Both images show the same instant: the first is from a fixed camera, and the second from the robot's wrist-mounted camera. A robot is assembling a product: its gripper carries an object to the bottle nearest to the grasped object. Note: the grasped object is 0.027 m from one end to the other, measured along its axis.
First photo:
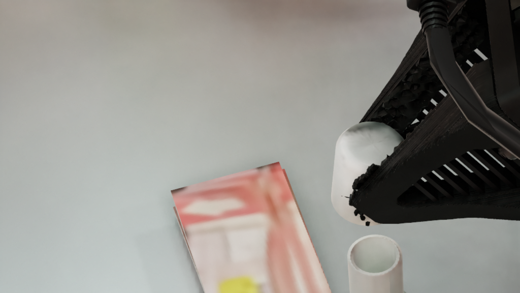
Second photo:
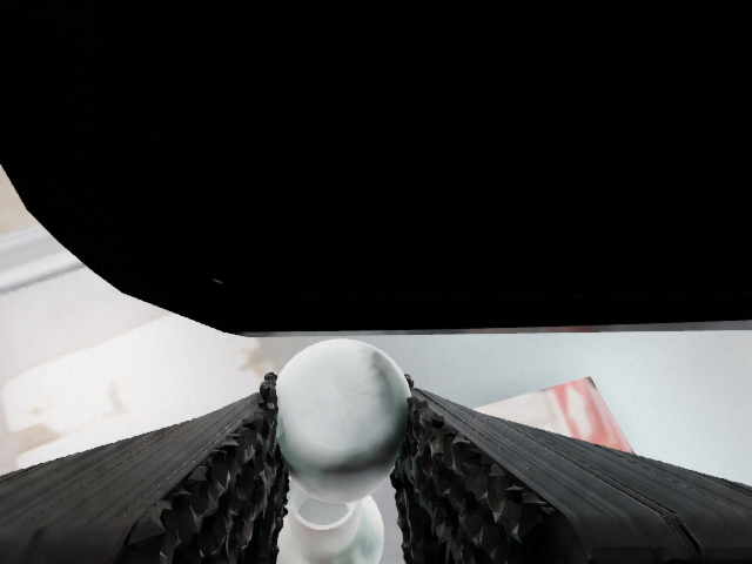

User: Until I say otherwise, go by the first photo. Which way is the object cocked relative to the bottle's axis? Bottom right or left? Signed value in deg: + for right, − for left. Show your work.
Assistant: Bottom at (366, 198)
20 mm back along its center line: (370, 158)
If it were straight, that would be at (364, 158)
The difference has a component of 6.8 px right
At about 3.07 px/mm, that's 6.8 / 3.07 = 2.2 mm
Its top leans asin(2.2 / 20) = 6° that way, so its bottom points left
Final answer: -6
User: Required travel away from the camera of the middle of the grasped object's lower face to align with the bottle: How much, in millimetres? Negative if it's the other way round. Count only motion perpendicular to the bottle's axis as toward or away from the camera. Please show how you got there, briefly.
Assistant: The first photo: bottom at (366, 198), bottle at (374, 255)
The second photo: bottom at (340, 442), bottle at (323, 492)
Let g be the gap along the axis, d the offset away from the first photo's camera, and s the offset to the right in the first photo
s ≈ -1.8 mm
In the first photo it looks 19.2 mm out along the axis: 0.63 g + 0.78 d = 19.2
In the second photo it looks 3.3 mm across the axis (right is positive): 1.0 d - 0.01 s = 3.3
Solving: g = 26.4 mm, d = 3.3 mm
Final answer: -3.3
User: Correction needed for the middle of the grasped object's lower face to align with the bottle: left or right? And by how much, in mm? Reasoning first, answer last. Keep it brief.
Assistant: Bottom at (366, 198), bottle at (374, 255)
Gap along the axis ≈ 26.5 mm
Pushed straight on, it lands at (369, 248)
Its miss has a component of 5.2 px left
Scale that way ≈ 2.92 px/mm
Offset = 5.2 / 2.92 = 1.8 mm
Final answer: 1.8 mm right
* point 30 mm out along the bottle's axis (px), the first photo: (371, 198)
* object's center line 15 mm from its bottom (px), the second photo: (341, 420)
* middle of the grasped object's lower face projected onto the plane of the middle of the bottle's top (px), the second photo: (337, 484)
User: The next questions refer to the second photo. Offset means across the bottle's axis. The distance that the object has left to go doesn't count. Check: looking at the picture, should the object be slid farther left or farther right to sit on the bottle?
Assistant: Farther left
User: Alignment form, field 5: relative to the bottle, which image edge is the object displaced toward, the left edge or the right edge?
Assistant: Right edge
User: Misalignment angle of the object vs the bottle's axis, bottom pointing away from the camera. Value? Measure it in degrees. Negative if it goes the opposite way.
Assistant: 6
